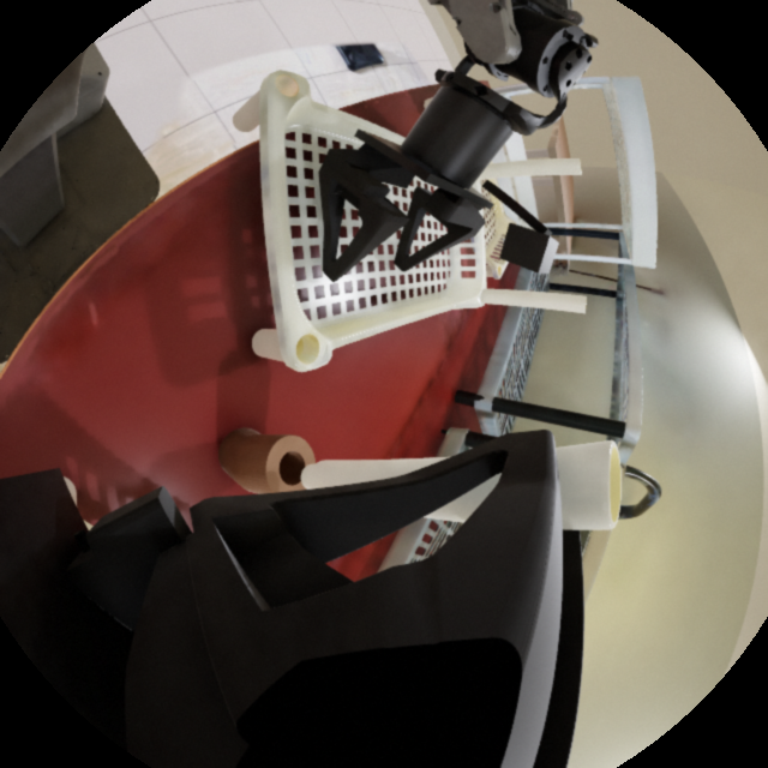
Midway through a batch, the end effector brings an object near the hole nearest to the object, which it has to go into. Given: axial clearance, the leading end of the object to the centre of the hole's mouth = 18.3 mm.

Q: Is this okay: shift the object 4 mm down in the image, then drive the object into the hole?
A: No. That move goes the wrong way. Tilt the object's rear end 18.7° away from the camera, pivoting on its leading end. Move the object 4 mm up in the image. Then guide it straight in.
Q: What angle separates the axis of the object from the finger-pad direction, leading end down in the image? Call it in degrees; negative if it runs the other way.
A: +0.8
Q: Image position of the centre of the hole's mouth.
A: [292, 468]
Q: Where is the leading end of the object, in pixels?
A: [313, 477]
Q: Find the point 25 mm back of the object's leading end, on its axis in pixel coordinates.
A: [336, 480]
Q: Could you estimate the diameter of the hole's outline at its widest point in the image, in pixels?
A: 35 px
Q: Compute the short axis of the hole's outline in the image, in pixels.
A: 26 px
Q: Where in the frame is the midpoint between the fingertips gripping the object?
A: [541, 470]
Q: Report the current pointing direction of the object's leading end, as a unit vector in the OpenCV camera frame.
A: [-0.63, 0.20, 0.75]
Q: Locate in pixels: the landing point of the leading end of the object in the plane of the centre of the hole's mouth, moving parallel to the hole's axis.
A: [291, 474]
